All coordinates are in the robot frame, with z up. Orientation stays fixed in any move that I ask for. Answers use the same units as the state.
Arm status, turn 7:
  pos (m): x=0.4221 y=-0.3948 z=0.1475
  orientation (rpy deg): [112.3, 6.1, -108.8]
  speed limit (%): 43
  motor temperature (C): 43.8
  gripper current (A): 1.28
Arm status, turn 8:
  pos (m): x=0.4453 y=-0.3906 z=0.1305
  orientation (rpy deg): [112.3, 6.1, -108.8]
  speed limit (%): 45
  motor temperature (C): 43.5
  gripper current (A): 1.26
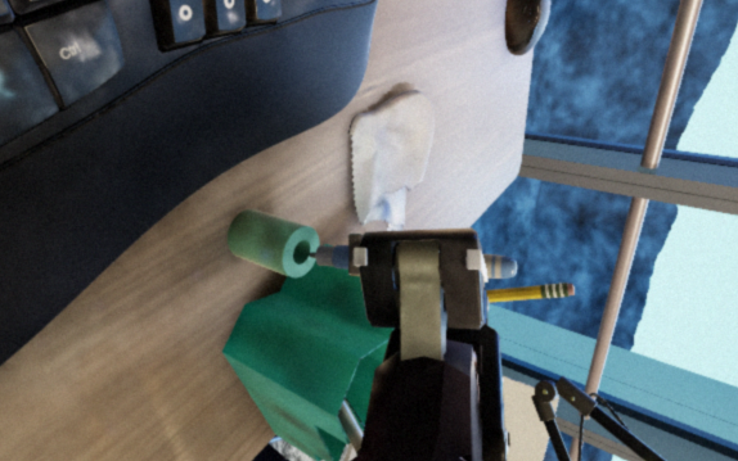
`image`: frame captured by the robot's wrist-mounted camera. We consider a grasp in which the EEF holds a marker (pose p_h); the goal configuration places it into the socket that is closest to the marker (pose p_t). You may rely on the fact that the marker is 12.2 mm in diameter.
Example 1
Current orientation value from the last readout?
[112.3, 6.1, -108.8]
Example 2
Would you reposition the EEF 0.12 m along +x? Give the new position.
x=0.5653 y=-0.3906 z=0.1305
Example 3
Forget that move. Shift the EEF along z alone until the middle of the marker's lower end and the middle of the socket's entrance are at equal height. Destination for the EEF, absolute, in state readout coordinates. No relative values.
x=0.4453 y=-0.3906 z=0.1240
